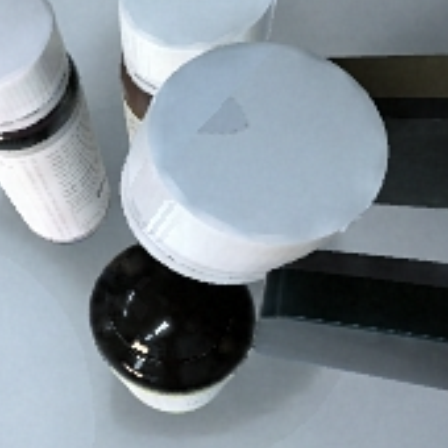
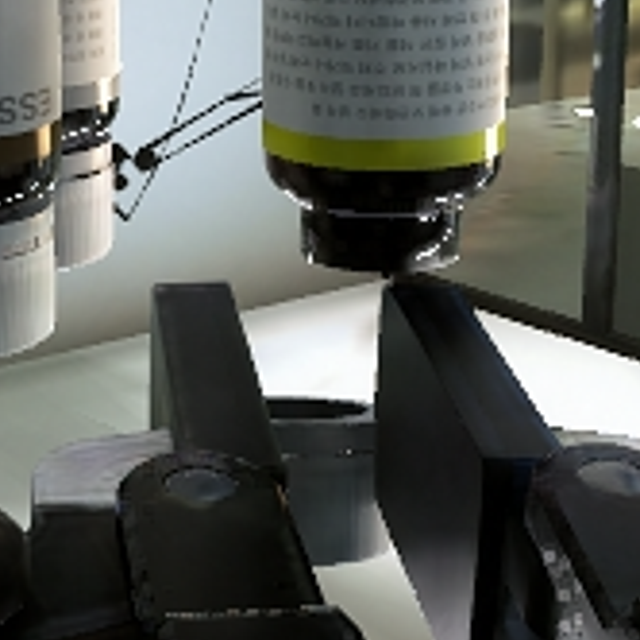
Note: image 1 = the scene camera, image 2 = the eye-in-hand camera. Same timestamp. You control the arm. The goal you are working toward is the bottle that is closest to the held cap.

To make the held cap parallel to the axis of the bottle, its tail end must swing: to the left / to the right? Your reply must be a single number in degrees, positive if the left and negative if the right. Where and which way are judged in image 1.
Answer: 13

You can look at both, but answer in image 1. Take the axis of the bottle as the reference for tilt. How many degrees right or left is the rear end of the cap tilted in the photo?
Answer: 13° right.

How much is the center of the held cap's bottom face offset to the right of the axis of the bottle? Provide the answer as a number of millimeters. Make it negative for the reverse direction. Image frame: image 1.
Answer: 4.7

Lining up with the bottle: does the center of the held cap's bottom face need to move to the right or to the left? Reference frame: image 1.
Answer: Left

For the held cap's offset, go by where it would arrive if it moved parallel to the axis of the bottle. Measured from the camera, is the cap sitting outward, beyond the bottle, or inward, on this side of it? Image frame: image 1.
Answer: Outward
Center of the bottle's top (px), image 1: (167, 298)
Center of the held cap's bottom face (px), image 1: (217, 192)
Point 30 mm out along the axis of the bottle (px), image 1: (163, 226)
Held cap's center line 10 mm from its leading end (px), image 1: (250, 154)
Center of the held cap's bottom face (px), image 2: (287, 408)
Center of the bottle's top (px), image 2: (379, 250)
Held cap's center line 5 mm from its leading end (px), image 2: (287, 458)
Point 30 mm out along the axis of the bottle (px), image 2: (375, 527)
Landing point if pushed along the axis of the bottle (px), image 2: (287, 265)
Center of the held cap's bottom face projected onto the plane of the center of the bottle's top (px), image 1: (210, 233)
